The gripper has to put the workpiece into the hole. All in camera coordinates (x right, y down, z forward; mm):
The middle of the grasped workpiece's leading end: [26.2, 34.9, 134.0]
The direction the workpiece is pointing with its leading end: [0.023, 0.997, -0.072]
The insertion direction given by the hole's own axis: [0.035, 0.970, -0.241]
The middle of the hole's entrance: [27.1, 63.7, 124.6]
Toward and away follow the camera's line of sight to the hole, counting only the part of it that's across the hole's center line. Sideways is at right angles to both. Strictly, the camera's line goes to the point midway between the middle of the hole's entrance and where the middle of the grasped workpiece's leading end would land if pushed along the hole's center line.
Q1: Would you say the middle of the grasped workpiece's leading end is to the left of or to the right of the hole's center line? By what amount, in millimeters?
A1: 0 mm
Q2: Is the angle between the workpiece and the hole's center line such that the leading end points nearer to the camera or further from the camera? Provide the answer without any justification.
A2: Further
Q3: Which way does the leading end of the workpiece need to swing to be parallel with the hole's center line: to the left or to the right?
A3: Right
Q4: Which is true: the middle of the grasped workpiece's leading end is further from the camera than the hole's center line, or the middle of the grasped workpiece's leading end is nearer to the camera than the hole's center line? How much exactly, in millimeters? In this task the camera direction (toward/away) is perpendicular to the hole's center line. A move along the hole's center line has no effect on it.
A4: Further, 2 mm
